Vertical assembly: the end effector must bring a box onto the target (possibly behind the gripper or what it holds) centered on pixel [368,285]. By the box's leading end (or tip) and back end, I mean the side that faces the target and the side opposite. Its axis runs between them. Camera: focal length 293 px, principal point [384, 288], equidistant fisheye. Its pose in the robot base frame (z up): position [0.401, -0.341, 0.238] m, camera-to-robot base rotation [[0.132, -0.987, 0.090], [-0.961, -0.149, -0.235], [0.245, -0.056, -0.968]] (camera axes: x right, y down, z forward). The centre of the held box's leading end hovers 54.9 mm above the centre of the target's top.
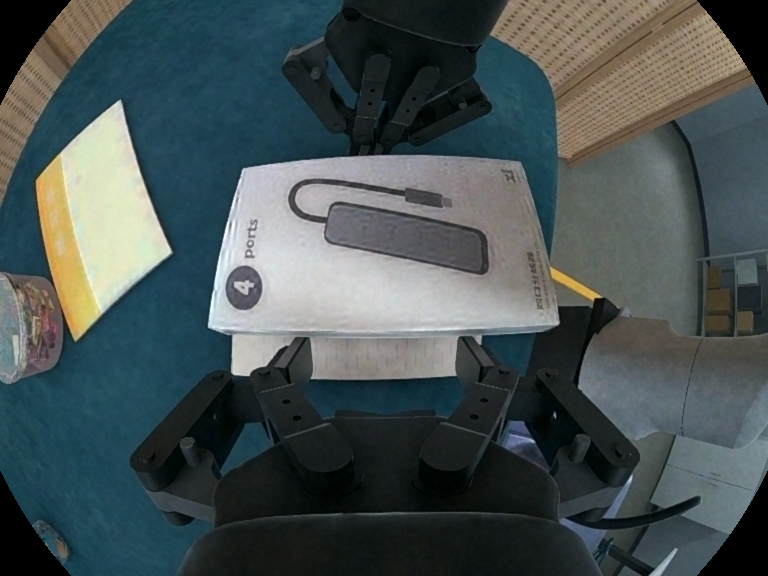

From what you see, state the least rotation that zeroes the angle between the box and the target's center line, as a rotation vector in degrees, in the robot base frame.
[17, -13, 0]

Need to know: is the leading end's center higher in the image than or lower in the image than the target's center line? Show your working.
Leading end at [385, 246], target at [368, 285]
Gap along the axis ≈ 54.9 mm
Pushed straight on, it lands at [368, 259]
Its miss has a component of 25.3 px toward the top of the picture
Scale that way ≈ 1.28 px/mm
Offset = 25.3 / 1.28 = 19.8 mm
Final answer: Higher

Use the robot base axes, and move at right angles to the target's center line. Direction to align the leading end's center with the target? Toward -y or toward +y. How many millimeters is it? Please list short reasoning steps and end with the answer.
Move to the right ≈ 0.3 mm, along [0.14, -0.99, 0.00]
Move toward the bottom of the picture ≈ 19.8 mm, along [-0.99, -0.14, 0.00]
y: 0.3 × -0.99 + 19.8 × -0.14 = -3.1 mm
Final answer: 3.1 mm -y

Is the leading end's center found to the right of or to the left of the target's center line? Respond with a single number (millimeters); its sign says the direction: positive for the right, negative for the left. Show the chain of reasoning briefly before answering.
Leading end at [385, 246], target at [368, 285]
Gap along the axis ≈ 54.9 mm
Pushed straight on, it lands at [368, 259]
Its miss has a component of 0.4 px to the left
Scale that way ≈ 1.26 px/mm
Offset = 0.4 / 1.26 = 0.3 mm
Final answer: -0.3

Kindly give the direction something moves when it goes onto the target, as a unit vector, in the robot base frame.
[0.00, 0.00, -1.00]

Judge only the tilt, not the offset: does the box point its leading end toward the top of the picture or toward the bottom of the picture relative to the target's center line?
Down

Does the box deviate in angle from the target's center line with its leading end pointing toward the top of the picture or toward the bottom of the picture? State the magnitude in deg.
15 degrees down

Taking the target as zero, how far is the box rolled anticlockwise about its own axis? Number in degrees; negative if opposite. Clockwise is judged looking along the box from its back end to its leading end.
1

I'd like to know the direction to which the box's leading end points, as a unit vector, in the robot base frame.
[-0.22, -0.29, -0.93]

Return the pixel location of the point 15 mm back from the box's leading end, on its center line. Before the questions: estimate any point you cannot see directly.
[385, 234]

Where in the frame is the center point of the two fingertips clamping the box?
[384, 352]

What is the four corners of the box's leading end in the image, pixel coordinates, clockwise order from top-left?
[254, 185], [517, 181], [548, 331], [226, 334]

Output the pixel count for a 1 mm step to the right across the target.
1.3

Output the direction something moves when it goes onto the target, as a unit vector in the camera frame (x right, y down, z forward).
[-0.25, 0.06, 0.97]
